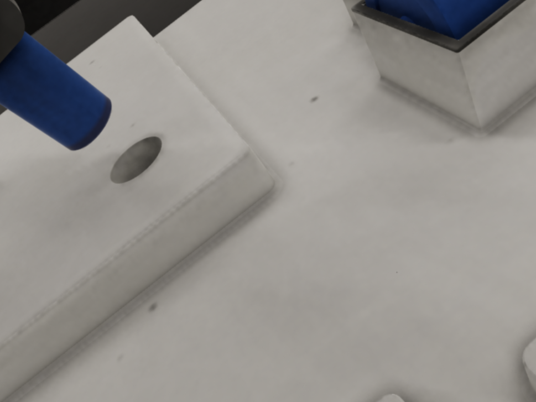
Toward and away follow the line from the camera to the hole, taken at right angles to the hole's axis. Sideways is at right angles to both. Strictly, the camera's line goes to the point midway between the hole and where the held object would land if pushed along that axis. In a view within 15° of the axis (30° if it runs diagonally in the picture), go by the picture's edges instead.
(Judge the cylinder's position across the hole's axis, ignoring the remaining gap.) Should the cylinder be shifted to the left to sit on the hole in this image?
No

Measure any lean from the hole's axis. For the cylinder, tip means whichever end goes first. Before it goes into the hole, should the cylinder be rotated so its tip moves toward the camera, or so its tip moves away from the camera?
It should be rotated so its tip moves toward the camera.

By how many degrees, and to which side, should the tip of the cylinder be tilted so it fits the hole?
9° to the left

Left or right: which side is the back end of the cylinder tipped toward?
Left
